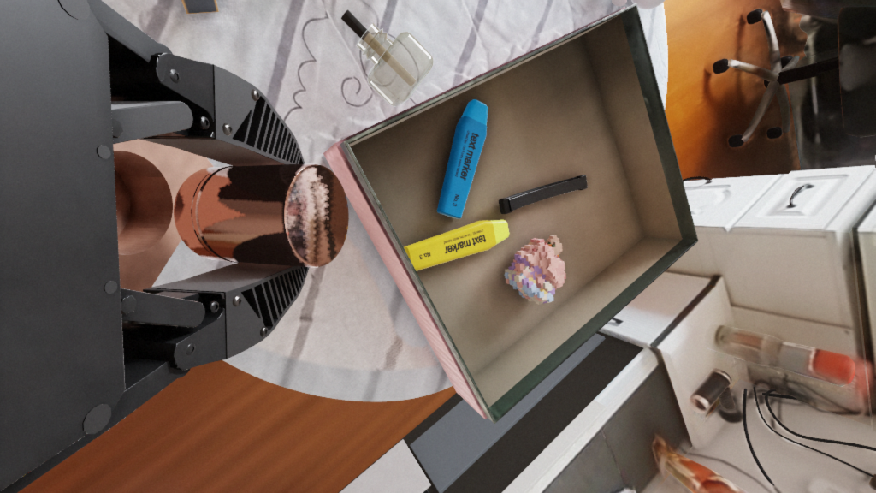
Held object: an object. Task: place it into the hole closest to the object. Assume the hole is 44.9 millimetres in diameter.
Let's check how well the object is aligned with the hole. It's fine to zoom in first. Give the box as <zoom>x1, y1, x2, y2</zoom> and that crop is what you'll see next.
<zoom>0, 0, 410, 410</zoom>
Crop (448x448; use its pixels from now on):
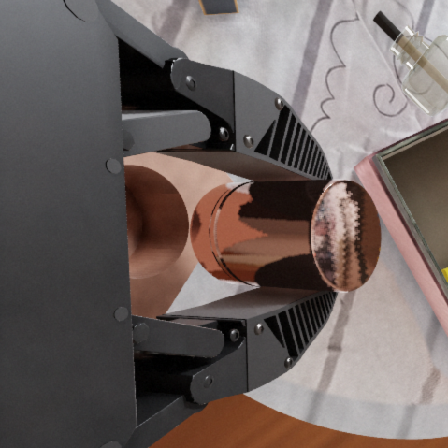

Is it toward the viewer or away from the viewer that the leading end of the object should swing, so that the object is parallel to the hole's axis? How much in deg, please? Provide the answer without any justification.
toward, 11°

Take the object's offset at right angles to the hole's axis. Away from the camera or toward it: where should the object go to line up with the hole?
Toward it

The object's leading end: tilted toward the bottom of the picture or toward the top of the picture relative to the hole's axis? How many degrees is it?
down, 1°

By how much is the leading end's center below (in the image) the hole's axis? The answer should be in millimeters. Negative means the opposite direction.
3.1

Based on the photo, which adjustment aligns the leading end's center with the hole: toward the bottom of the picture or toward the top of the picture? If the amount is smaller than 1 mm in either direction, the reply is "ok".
up
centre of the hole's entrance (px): [140, 222]
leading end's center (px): [238, 234]
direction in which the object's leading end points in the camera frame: [-0.95, -0.04, 0.32]
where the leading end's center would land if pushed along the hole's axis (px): [172, 231]
